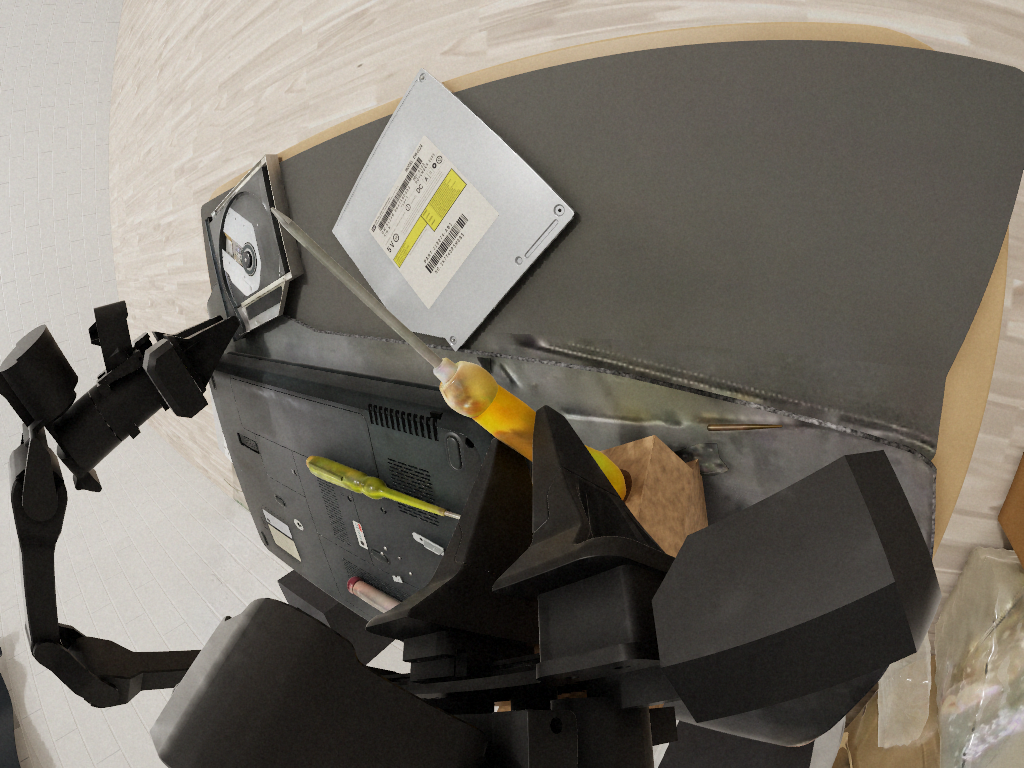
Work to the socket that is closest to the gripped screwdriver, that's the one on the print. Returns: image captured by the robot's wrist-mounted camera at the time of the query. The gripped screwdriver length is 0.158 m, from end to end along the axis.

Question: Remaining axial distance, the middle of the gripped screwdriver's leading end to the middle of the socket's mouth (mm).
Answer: 2.0 mm

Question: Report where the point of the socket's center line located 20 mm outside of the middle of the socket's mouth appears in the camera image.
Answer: (576, 468)

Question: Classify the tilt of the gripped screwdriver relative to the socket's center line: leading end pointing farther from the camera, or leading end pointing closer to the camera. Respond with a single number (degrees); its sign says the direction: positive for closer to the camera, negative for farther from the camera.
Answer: 0

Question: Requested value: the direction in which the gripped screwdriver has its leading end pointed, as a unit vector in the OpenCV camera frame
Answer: [0.73, 0.59, 0.35]

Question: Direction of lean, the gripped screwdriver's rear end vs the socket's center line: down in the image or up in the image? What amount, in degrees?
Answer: Up, 1°

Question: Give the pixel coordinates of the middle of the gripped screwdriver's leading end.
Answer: (614, 496)

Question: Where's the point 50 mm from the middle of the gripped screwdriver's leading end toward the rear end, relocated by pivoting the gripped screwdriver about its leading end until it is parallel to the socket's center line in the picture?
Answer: (521, 428)

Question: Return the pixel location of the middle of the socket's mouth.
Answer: (609, 492)

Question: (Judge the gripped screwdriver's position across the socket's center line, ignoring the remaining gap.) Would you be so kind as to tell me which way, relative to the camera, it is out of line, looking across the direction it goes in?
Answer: Toward the camera

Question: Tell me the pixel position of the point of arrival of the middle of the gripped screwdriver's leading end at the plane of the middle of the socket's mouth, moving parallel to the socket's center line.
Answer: (617, 499)

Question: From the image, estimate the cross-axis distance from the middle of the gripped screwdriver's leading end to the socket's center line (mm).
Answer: 6.8 mm
